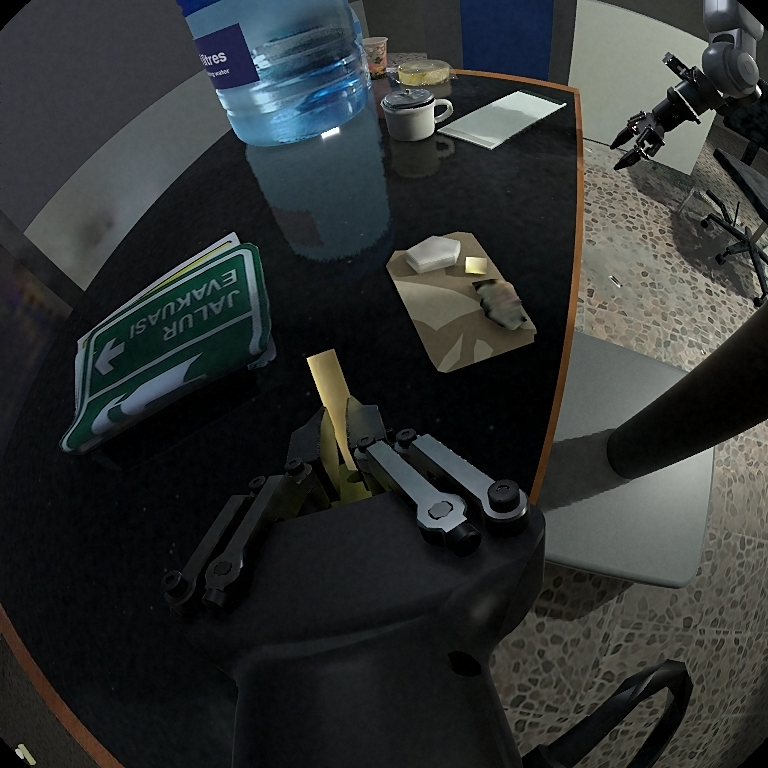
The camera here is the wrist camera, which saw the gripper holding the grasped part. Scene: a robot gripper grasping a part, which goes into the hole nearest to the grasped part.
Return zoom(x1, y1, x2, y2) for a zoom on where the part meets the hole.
zoom(280, 320, 460, 500)
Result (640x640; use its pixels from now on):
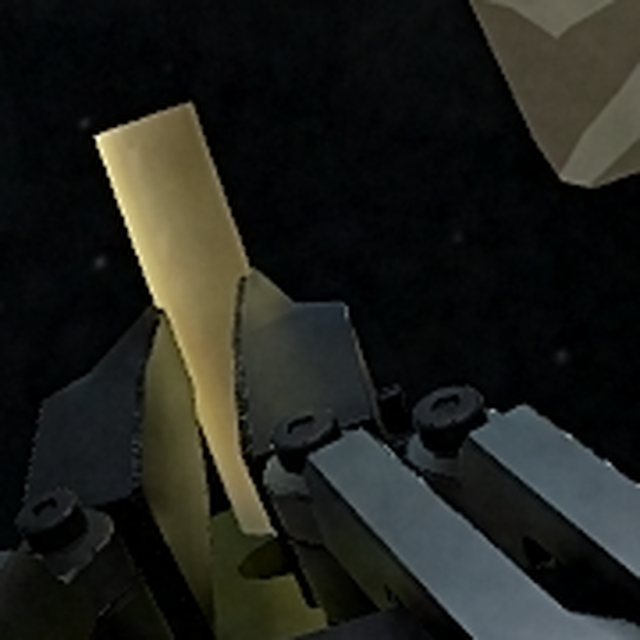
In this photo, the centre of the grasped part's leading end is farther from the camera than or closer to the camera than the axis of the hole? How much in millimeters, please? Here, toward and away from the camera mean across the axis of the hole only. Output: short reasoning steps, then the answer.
Leading end at (287, 512), hole at (300, 548)
Gap along the axis ≈ 6.8 mm
Pushed straight in, it lands at (303, 554)
Its miss has a component of 7.4 px closer to the camera
Scale that way ≈ 2.24 px/mm
Offset = 7.4 / 2.24 = 3.3 mm
=> Closer, 3.3 mm
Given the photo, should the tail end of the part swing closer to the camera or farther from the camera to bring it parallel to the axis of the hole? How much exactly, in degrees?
Farther, 1°
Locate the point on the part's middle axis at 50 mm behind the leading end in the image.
(162, 175)
